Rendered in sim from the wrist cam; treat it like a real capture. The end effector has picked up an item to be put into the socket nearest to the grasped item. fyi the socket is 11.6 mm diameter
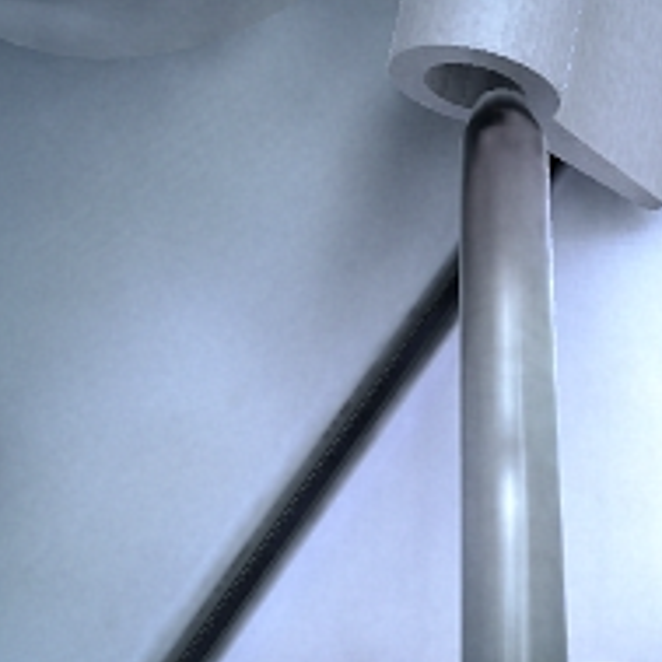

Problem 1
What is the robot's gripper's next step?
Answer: Tilt the item's tail end 9 degrees left and 19 degrees away from the camera, pivoting on its leading end. Move the item 3.4 mm left. Then push it straight in.
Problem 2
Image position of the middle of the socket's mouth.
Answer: [474, 88]
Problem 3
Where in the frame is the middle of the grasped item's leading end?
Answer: [502, 107]
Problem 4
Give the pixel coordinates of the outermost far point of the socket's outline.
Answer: [471, 109]
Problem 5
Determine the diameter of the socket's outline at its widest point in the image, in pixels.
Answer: 105 px
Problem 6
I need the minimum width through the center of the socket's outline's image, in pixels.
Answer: 44 px
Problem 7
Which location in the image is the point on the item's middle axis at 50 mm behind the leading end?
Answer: [512, 531]
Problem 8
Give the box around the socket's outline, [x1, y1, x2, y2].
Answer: [423, 62, 525, 112]
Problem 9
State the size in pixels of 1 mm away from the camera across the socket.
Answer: 3.8
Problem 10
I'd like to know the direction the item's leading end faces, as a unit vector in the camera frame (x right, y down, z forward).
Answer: [-0.03, -0.91, 0.42]
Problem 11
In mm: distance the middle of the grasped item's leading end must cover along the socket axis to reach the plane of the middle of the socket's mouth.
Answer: 1.5 mm
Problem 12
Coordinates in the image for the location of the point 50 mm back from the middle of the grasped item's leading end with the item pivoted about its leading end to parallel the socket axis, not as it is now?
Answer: [414, 552]
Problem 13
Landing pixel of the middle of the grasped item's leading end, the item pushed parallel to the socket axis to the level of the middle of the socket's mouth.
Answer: [505, 94]
